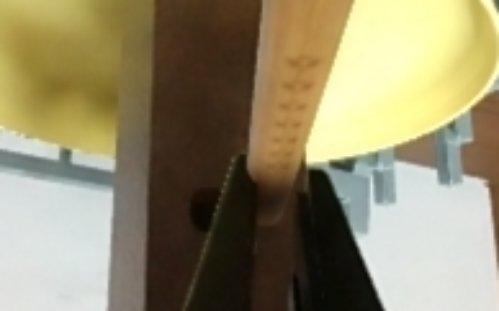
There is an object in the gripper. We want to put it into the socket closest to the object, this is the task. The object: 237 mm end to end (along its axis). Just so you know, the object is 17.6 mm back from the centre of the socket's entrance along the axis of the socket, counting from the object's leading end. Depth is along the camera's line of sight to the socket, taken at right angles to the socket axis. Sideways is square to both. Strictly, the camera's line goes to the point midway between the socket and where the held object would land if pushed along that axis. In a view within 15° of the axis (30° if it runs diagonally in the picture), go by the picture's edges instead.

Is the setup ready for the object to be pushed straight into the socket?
No. Swing the object's tail end 11° toward the bottom of the picture and 18° further from the camera, pivoting on its leading end. Move the object 4.8 mm toward the top of the picture and 1.4 mm nearer to the camera. Then push it straight in.
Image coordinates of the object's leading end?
(263, 207)
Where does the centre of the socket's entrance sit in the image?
(211, 209)
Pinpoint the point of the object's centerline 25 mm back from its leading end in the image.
(271, 170)
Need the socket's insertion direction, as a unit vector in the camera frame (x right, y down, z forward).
[-0.40, 0.39, 0.83]
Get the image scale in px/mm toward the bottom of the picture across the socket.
5.0
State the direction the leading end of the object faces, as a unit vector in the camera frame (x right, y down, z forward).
[-0.06, 0.42, 0.91]
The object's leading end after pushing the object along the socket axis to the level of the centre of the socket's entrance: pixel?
(228, 227)
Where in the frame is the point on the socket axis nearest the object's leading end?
(243, 188)
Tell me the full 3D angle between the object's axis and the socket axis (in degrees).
21
